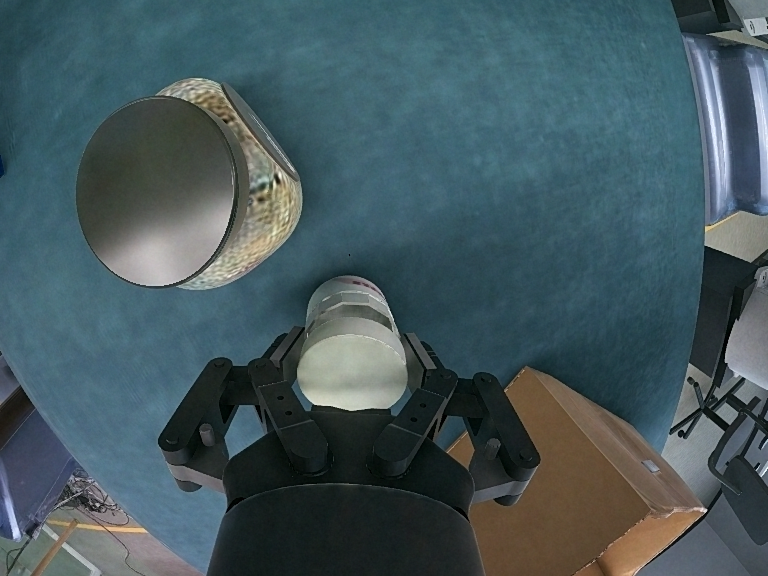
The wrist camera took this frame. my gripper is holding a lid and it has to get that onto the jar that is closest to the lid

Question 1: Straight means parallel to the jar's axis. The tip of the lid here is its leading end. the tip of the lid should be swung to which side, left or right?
left
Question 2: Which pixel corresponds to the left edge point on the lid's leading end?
(302, 362)
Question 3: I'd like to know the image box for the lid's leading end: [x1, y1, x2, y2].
[301, 316, 404, 396]
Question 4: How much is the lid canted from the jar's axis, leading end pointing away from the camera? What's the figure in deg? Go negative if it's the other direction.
-7
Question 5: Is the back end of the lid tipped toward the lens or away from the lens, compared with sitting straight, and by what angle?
Away from the lens, 7°
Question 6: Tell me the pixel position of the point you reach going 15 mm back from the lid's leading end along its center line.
(352, 379)
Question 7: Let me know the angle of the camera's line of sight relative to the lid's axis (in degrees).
39°
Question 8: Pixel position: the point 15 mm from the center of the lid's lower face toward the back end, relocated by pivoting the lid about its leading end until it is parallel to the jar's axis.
(355, 376)
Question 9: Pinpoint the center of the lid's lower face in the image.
(353, 360)
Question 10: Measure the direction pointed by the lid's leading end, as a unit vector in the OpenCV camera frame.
[-0.04, -0.46, 0.89]
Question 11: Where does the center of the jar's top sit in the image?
(352, 346)
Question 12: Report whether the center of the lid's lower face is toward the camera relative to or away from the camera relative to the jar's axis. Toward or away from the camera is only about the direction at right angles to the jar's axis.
Away
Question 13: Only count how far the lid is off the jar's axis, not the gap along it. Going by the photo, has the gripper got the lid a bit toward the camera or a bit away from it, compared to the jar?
A bit away from the camera, 4.3 mm.
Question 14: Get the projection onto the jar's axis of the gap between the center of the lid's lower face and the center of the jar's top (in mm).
6.8 mm
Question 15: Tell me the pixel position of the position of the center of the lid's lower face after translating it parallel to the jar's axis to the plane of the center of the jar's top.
(352, 353)
